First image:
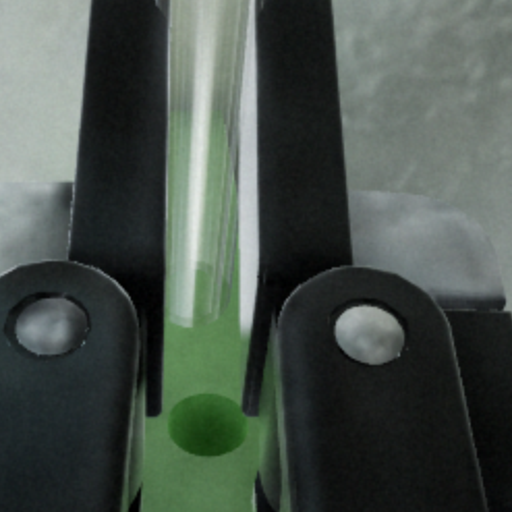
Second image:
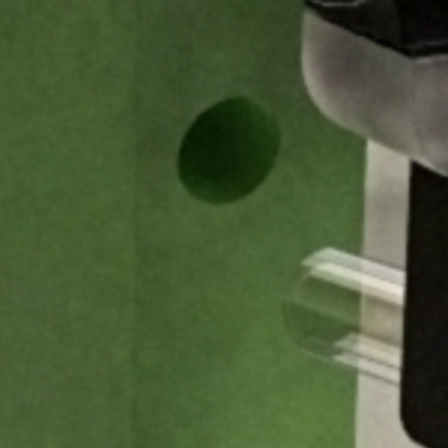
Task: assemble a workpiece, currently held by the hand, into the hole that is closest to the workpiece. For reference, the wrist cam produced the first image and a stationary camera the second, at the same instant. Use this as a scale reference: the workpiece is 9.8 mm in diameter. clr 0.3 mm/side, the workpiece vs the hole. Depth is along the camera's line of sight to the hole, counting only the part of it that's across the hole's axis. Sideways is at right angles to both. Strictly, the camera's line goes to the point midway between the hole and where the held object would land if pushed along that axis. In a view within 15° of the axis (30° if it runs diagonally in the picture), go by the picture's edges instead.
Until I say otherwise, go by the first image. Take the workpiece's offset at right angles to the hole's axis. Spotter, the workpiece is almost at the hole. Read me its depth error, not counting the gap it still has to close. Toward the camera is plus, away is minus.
-8.1 mm

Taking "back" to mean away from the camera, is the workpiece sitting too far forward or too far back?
too far back

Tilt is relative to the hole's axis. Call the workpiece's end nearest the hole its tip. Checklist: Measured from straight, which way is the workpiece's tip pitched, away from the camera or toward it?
The tip is pitched 15° away from the camera.

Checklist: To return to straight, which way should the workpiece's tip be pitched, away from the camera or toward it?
The tip should be pitched 15° toward the camera.

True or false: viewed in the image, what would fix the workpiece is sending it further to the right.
True
